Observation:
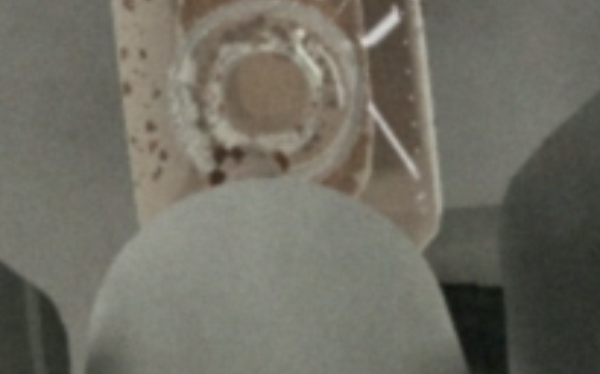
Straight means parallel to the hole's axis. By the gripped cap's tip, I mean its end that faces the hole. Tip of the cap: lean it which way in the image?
Right
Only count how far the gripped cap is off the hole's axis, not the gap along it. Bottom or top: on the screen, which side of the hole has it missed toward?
bottom
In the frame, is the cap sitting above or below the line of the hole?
Below
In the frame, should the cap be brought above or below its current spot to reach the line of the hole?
Above
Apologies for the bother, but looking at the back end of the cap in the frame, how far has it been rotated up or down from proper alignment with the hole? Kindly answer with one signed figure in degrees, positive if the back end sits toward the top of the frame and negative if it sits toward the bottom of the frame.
-9°
